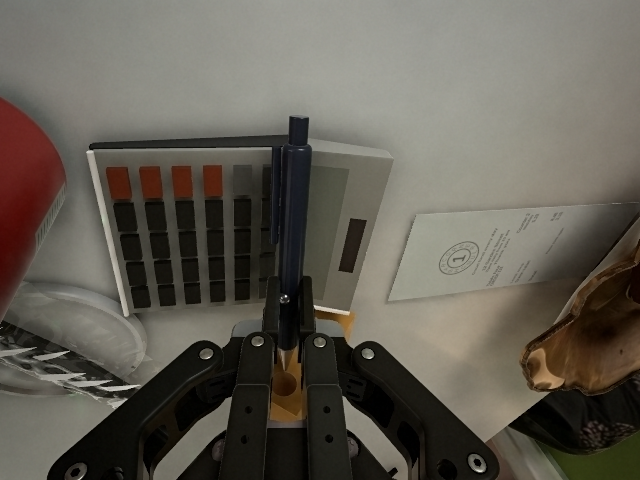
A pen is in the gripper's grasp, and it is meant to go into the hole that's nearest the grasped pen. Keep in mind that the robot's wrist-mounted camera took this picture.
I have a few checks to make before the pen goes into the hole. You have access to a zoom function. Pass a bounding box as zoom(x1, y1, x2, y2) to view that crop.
zoom(190, 280, 330, 420)
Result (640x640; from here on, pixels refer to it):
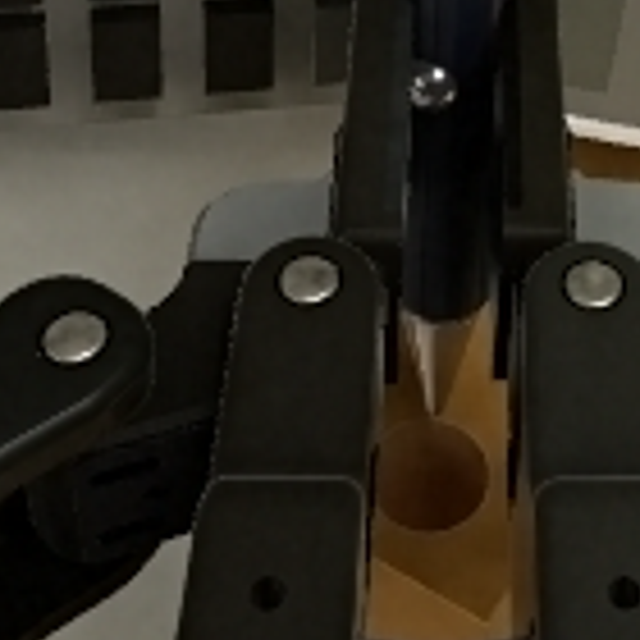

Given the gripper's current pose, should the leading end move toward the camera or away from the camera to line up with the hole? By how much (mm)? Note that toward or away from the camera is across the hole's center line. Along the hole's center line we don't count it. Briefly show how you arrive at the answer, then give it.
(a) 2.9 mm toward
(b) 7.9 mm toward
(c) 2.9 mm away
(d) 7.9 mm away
Leading end at [435, 411], hole at [428, 475]
Gap along the axis ≈ 1.0 mm
Pushed straight in, it lands at [434, 415]
Its miss has a component of 59.5 px away from the camera
Scale that way ≈ 7.49 px/mm
Offset = 59.5 / 7.49 = 7.9 mm
Answer: b

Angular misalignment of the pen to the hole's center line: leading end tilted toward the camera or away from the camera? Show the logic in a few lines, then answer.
If it were straight, the pen would be seen about 32° from end-on
It's seen about 44° from end-on
Its rear end leans 44 - 32 = 12° away from the camera, so its leading end points toward the camera
Answer: toward

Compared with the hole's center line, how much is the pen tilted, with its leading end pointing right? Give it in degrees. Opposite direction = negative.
2
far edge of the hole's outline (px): [434, 420]
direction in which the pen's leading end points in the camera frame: [-0.08, 0.89, 0.44]
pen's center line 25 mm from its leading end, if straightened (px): [447, 288]
